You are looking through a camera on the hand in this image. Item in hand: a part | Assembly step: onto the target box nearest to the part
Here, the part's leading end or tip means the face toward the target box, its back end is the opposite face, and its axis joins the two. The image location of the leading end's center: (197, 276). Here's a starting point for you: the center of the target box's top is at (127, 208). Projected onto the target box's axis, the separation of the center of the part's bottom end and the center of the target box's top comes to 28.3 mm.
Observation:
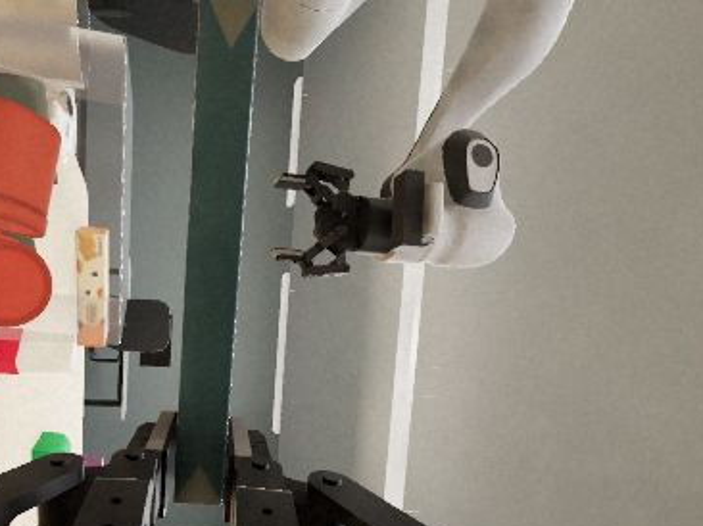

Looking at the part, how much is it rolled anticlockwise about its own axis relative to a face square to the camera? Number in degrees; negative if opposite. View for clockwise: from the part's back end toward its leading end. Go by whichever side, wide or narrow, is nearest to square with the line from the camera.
1
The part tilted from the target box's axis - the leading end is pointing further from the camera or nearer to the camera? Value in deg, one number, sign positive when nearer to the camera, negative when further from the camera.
-12
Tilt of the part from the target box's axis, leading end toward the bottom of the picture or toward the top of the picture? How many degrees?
Down, 1 degree
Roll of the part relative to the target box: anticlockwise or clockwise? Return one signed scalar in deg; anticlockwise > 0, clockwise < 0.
-6
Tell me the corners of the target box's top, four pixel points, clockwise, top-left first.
(126, 32), (133, 105), (128, 298), (120, 347)
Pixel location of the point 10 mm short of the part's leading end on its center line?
(222, 278)
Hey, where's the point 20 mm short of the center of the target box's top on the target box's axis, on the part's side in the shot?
(180, 214)
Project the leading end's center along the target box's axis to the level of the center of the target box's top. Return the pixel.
(126, 270)
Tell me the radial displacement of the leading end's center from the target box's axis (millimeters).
22.7 mm
